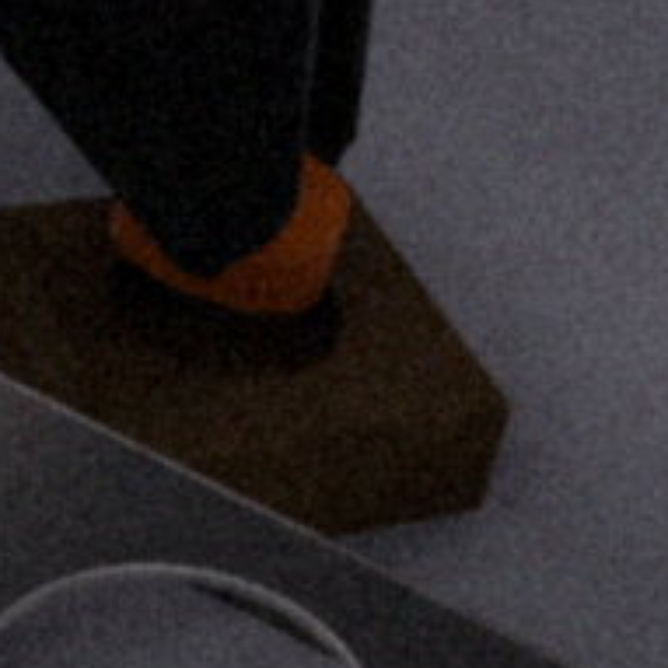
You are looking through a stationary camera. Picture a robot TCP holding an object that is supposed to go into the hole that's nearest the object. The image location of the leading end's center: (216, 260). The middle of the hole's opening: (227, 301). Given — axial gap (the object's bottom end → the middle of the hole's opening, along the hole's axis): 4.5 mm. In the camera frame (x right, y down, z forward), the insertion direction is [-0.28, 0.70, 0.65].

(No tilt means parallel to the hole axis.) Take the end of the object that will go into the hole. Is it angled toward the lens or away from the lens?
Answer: Toward the lens
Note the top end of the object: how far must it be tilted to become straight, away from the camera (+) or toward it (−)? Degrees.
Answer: -15°
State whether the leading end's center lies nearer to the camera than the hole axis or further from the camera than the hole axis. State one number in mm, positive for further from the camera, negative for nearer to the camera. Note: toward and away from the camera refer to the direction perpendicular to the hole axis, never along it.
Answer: 0.2
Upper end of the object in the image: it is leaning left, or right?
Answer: right
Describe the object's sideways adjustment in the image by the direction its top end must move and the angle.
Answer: Left, 8°
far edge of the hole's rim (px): (239, 233)
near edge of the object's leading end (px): (211, 302)
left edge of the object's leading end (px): (109, 224)
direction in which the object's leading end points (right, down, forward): [-0.39, 0.83, 0.41]
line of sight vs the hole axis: 52°
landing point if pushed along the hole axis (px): (209, 296)
